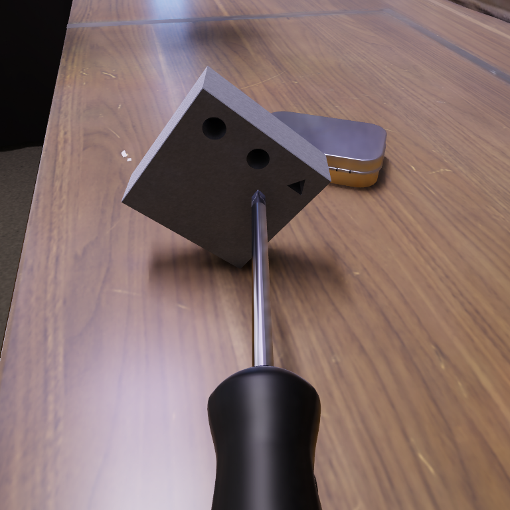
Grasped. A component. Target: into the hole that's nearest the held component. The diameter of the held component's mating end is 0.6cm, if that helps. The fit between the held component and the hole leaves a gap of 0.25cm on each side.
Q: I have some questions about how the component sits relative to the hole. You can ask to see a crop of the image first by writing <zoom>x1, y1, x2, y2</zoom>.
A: <zoom>200, 130, 310, 240</zoom>
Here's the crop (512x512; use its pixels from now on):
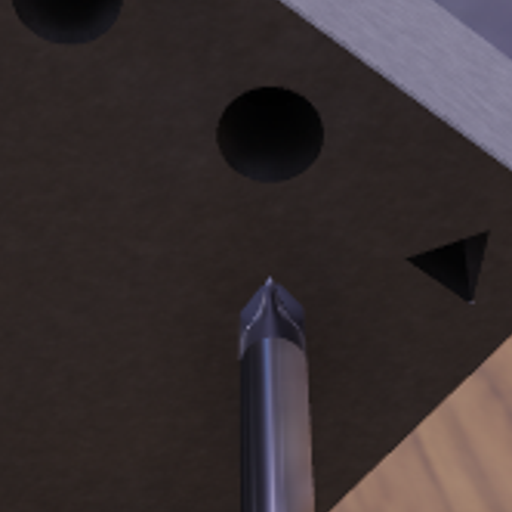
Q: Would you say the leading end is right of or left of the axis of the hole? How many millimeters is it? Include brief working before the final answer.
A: Leading end at (271, 286), hole at (270, 135)
Gap along the axis ≈ 23.9 mm
Pushed straight in, it lands at (270, 155)
Its miss has a component of 0.9 px right
Scale that way ≈ 9.79 px/mm
Offset = 0.9 / 9.79 = 0.1 mm
=> 0.1 mm right
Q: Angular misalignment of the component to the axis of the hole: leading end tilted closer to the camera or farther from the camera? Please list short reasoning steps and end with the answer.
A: Leading end at (271, 286)
30 mm back along its center line: (275, 469)
If it were straight, that would be at (271, 487)
The difference has a component of 17.2 px closer to the camera
At about 9.44 px/mm, that's 17.2 / 9.44 = 1.8 mm
Its rear end leans asin(1.8 / 30) = 3° that way, so its leading end points farther from the camera
=> Farther
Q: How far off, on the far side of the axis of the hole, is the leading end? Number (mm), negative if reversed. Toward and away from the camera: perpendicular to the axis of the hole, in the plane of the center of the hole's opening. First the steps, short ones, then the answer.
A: Leading end at (271, 286), hole at (270, 135)
Gap along the axis ≈ 23.9 mm
Pushed straight in, it lands at (270, 155)
Its miss has a component of 19.7 px farther from the camera
Scale that way ≈ 8.71 px/mm
Offset = 19.7 / 8.71 = 2.3 mm
=> 2.3
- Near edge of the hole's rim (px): (269, 86)
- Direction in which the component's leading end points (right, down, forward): [-0.01, -0.61, 0.79]
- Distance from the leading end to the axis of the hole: 2.3 mm
